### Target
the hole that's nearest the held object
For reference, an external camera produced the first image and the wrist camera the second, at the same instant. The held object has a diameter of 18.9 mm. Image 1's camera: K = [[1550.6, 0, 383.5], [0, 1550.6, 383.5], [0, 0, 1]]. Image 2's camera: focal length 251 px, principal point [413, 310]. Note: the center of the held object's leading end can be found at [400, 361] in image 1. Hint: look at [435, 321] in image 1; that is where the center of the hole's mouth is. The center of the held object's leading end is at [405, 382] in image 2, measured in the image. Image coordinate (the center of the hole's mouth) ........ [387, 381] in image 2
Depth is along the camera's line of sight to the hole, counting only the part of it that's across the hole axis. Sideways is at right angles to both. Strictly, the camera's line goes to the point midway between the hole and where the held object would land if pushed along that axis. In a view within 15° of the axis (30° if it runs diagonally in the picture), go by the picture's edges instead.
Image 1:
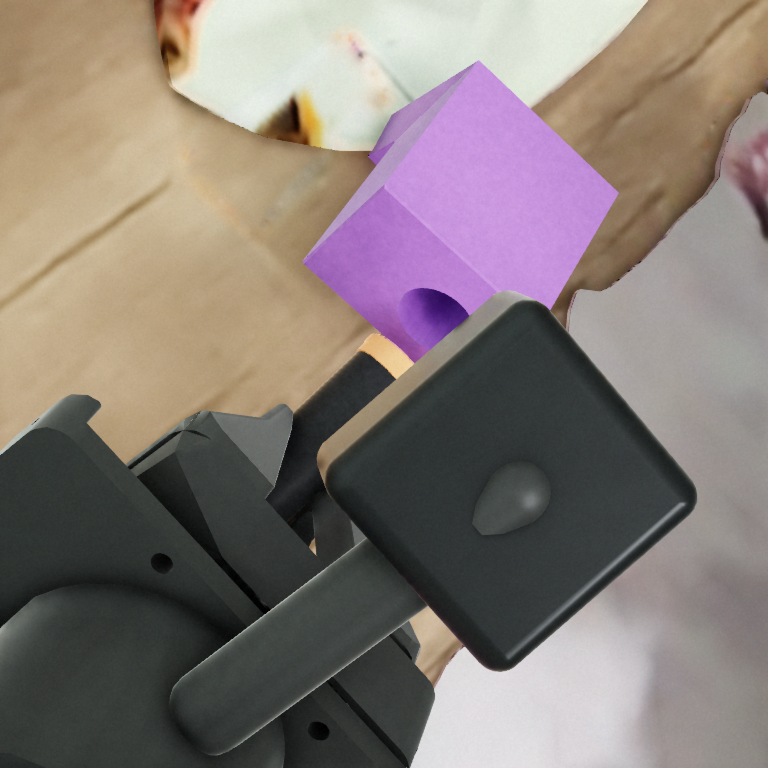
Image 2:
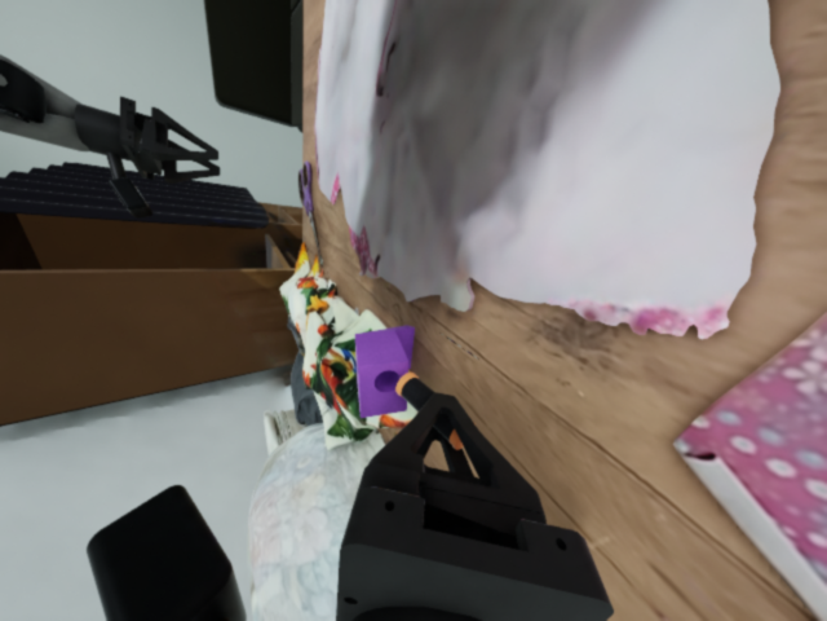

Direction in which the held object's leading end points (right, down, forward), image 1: [0.70, -0.67, 0.23]
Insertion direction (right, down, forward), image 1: [0.43, -0.64, 0.63]
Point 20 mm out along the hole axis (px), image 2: [392, 399]
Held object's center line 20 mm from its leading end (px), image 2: [423, 399]
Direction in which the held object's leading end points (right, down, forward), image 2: [-0.67, -0.39, 0.63]
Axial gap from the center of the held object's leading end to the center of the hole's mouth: 5.6 mm
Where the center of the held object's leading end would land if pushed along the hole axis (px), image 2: [403, 378]
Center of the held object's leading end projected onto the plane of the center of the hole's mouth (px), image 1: [410, 346]
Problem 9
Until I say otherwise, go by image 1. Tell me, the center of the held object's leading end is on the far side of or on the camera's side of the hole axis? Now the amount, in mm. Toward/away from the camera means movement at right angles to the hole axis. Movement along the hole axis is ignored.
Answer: 12.4 mm to the far side
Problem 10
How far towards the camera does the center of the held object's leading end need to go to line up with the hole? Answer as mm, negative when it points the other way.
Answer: +12.4
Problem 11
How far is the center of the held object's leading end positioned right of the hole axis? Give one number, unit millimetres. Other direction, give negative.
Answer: -1.7
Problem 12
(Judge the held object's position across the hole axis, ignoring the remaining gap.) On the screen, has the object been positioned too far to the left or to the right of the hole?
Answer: It has been positioned too far to the left.
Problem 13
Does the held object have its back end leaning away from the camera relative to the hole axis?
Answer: Yes
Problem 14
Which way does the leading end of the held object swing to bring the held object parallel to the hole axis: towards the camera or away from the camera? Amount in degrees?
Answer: 26° away
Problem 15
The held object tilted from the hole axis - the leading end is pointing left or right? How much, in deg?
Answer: 12° right
